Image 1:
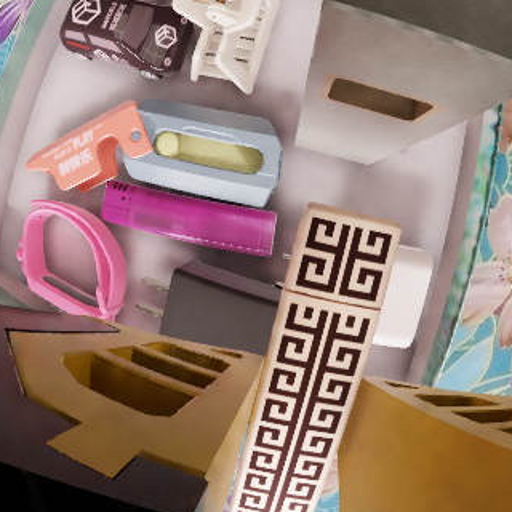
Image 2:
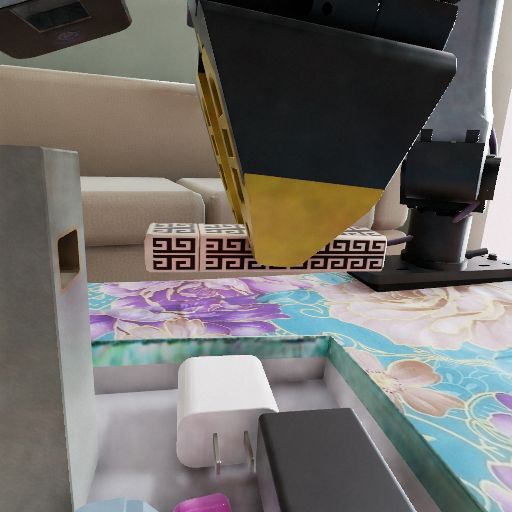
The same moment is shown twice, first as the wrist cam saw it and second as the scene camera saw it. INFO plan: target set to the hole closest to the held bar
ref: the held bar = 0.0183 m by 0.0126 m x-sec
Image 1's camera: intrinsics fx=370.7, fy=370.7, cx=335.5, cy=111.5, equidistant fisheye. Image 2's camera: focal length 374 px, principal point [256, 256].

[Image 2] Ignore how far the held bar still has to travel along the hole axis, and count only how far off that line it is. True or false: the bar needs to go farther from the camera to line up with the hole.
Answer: True

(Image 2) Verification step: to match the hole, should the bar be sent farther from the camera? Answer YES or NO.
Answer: YES

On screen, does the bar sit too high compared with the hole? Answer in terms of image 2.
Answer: Yes

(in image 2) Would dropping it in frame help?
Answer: Yes

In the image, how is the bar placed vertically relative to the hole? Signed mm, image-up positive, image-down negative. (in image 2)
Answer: +4 mm
